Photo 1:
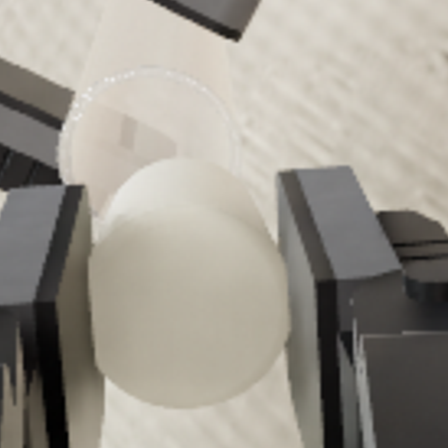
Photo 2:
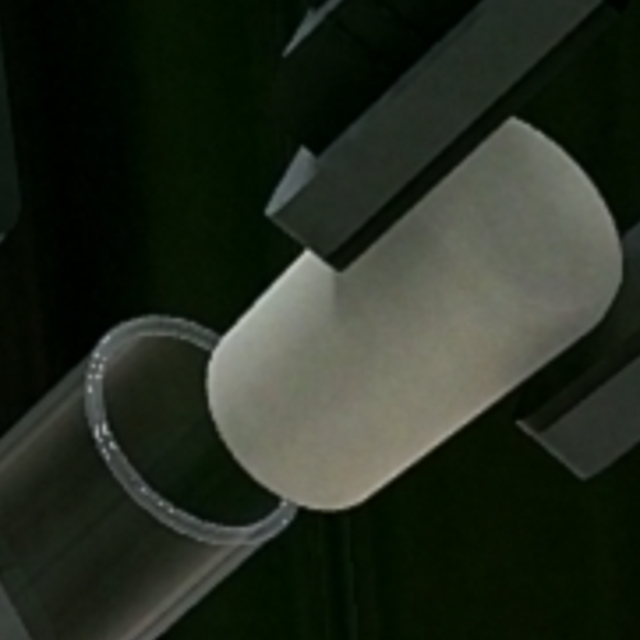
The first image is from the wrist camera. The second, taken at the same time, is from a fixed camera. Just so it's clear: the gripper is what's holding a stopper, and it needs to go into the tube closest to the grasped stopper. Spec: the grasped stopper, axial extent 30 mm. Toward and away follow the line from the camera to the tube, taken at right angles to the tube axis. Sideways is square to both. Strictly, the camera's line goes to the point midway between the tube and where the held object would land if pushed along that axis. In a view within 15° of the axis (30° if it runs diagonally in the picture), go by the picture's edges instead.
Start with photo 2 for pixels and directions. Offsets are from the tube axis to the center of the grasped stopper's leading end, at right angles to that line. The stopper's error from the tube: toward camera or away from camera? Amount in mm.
Toward camera, 4.9 mm.
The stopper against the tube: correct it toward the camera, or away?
away
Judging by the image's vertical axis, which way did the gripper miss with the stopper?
Down
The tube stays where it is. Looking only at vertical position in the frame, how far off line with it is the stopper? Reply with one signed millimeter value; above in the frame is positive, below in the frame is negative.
-4.4 mm
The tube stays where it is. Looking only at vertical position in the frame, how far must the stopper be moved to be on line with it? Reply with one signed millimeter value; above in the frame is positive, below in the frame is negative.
+4.4 mm
